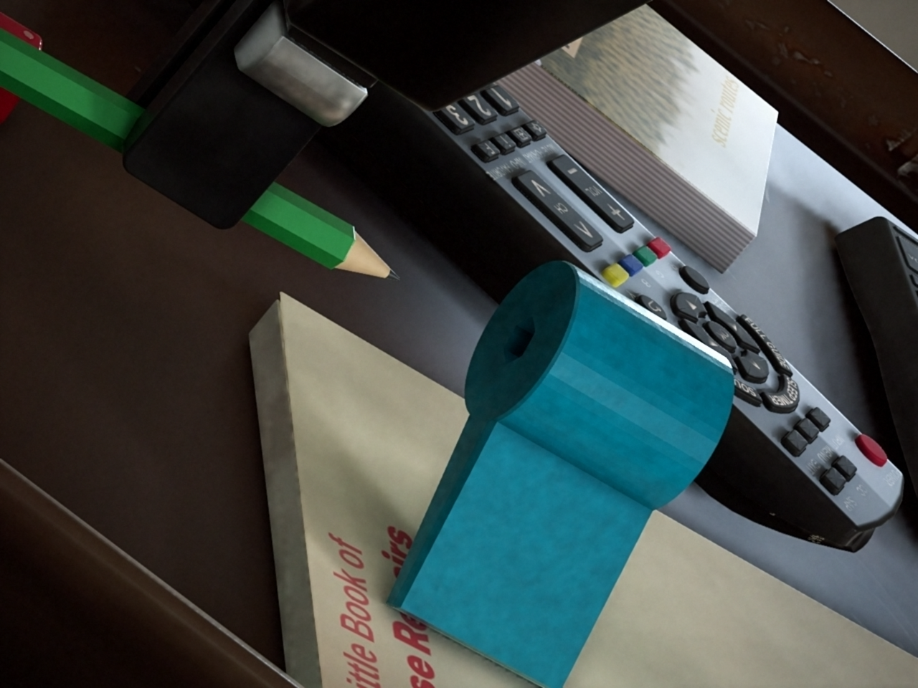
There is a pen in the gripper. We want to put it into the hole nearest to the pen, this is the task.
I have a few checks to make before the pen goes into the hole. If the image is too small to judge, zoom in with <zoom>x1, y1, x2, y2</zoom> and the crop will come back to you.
<zoom>160, 40, 550, 430</zoom>
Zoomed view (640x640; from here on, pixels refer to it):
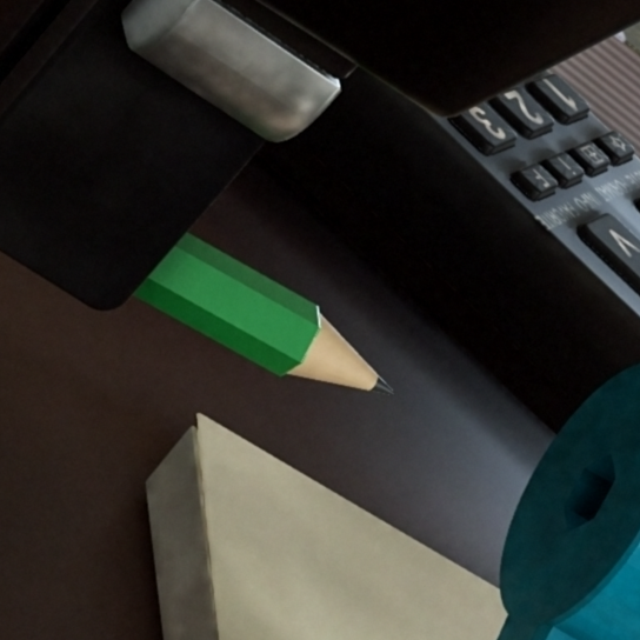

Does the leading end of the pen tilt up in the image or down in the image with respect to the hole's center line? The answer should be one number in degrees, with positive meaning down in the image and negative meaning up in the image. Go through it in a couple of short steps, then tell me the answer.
Leading end at [393, 393]
20 mm back along its center line: [225, 299]
If it were straight, that would be at [227, 296]
The difference has a component of 4.0 px down in the image
At about 10.33 px/mm, that's 4.0 / 10.33 = 0.4 mm
Its rear end leans asin(0.4 / 20) = 1° that way, so its leading end points up in the image
So: -1

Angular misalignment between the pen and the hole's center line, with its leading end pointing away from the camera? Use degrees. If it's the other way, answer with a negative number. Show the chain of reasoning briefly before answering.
If it were straight, the pen would be seen about 68° from end-on
It's seen about 68° from end-on
Its rear end leans 68 - 68 = 0°
So: 0

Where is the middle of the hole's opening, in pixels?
[589, 492]

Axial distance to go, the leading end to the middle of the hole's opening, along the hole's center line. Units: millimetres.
23.2 mm

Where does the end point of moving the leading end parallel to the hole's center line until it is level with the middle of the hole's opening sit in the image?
[579, 503]

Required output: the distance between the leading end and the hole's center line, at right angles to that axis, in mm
1.7 mm
